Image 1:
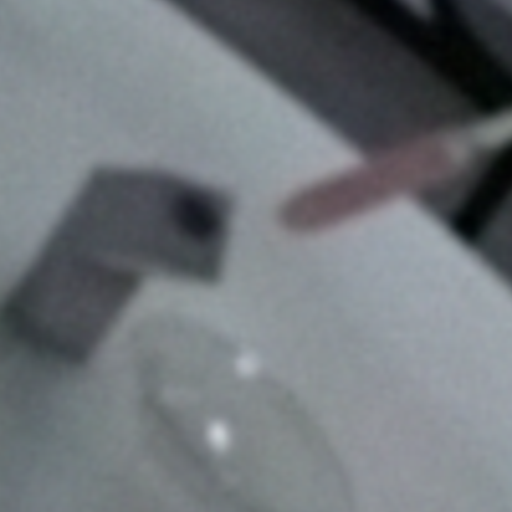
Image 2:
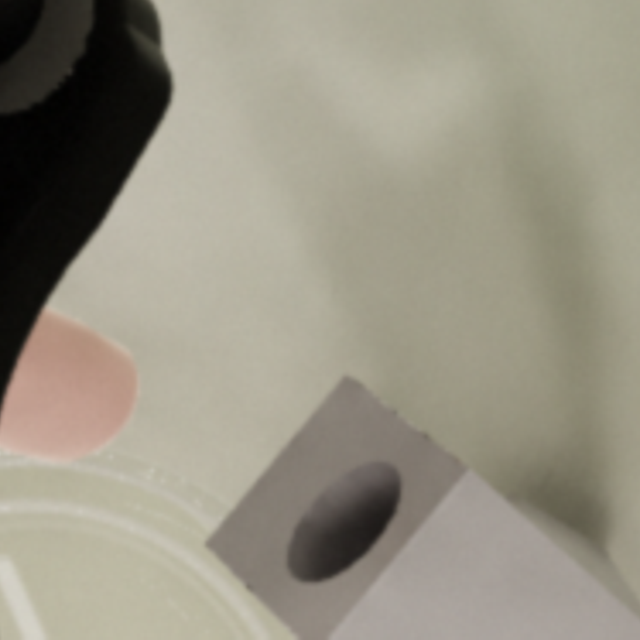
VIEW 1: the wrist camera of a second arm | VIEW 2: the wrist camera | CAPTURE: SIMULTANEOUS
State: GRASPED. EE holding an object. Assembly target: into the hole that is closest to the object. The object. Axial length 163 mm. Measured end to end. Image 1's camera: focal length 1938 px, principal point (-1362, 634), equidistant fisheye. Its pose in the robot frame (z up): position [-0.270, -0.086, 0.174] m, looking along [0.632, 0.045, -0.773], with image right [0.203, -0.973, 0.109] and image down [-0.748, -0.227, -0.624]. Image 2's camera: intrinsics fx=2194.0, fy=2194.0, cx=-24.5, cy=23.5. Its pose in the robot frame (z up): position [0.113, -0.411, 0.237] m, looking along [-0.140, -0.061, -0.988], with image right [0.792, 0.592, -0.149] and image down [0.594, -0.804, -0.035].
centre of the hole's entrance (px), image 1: (195, 217)
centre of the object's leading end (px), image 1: (285, 221)
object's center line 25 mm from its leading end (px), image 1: (350, 195)
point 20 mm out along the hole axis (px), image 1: (234, 220)
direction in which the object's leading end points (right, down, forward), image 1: [0.02, 0.09, 1.00]
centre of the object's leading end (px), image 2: (111, 414)
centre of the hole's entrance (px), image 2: (343, 522)
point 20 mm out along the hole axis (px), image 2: (234, 431)
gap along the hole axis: 35.4 mm
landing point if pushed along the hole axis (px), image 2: (315, 578)
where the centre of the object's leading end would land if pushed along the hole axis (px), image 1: (215, 215)
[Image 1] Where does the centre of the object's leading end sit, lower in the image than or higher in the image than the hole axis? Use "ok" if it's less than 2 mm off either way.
ok
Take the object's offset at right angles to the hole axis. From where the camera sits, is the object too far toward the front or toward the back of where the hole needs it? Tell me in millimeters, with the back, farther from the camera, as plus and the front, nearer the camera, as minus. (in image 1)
+7.0 mm
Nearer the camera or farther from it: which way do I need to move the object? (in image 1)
Nearer the camera.
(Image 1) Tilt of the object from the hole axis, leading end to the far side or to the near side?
near side
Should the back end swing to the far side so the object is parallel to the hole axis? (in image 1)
no
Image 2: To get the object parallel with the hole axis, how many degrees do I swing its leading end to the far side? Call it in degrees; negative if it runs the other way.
-20.3
